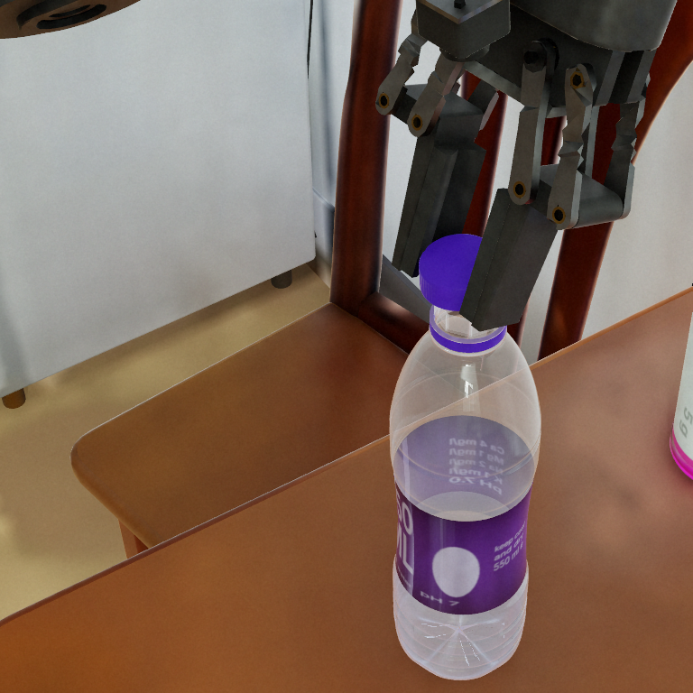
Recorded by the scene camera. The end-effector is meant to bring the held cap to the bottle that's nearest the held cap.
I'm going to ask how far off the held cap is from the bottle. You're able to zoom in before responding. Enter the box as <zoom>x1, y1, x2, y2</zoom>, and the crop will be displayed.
<zoom>380, 240, 520, 380</zoom>
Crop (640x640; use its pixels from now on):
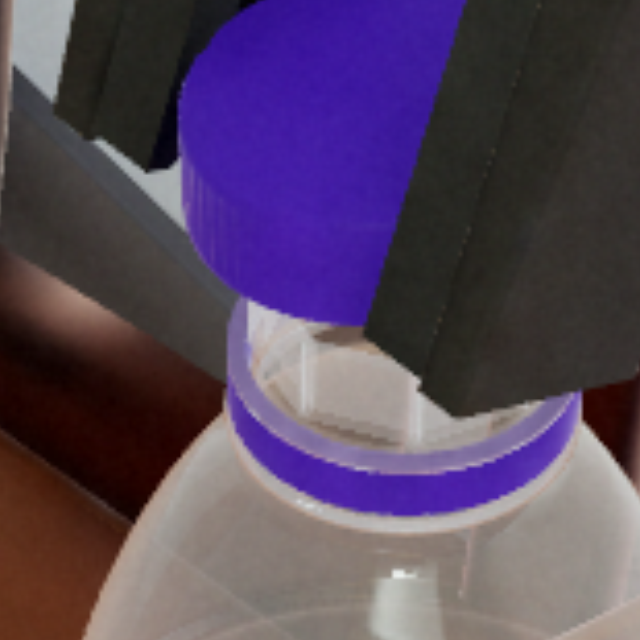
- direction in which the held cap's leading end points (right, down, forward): [0.13, 0.68, 0.72]
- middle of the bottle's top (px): [407, 269]
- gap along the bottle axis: 8.2 mm
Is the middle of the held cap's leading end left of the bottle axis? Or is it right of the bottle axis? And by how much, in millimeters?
left, 3.2 mm
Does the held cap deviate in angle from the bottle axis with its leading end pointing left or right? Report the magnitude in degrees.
right, 5°
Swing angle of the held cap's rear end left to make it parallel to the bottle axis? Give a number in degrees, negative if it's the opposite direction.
-5
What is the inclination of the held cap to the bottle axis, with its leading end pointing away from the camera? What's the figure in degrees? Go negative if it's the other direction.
+3
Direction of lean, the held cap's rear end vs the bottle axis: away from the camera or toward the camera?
toward
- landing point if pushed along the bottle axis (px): [370, 262]
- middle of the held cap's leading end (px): [372, 192]
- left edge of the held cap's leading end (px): [183, 199]
